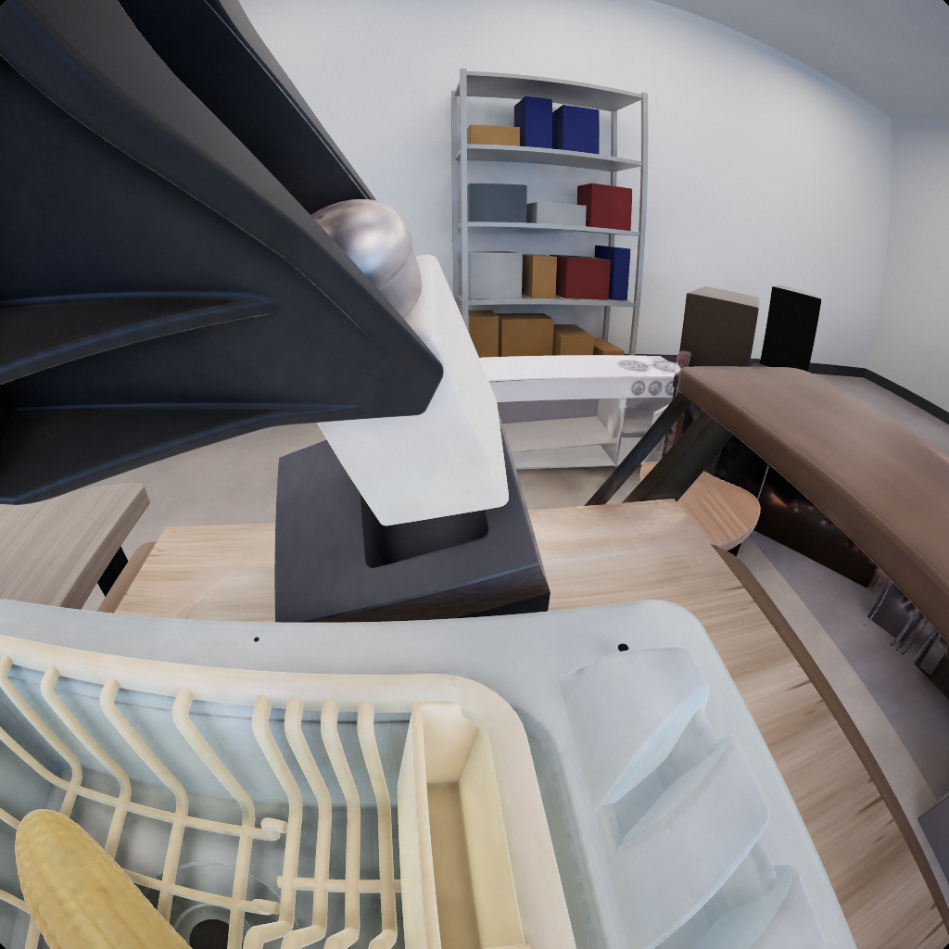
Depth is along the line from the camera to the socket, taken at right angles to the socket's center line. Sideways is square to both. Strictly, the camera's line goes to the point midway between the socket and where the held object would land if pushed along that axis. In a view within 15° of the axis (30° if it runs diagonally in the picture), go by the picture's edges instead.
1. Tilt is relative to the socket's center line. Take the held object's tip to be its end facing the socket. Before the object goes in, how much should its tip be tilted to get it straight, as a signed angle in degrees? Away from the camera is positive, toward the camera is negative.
-2.6°

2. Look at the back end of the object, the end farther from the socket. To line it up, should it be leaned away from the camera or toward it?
Away

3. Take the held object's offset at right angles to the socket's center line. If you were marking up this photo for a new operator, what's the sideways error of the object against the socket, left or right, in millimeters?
Right, 11.9 mm

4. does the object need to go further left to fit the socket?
yes

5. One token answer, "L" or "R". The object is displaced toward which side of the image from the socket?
R

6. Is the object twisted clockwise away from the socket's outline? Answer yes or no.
Yes

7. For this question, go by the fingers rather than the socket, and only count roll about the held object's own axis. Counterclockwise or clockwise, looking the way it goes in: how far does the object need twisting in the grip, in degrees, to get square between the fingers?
counterclockwise, 6.7 degrees

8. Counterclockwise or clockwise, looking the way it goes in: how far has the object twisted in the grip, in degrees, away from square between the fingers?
clockwise, 6.7 degrees

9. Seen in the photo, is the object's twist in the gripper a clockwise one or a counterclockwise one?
It's a clockwise twist.

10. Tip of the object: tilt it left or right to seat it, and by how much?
Right by 1.6°

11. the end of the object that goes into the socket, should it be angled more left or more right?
right
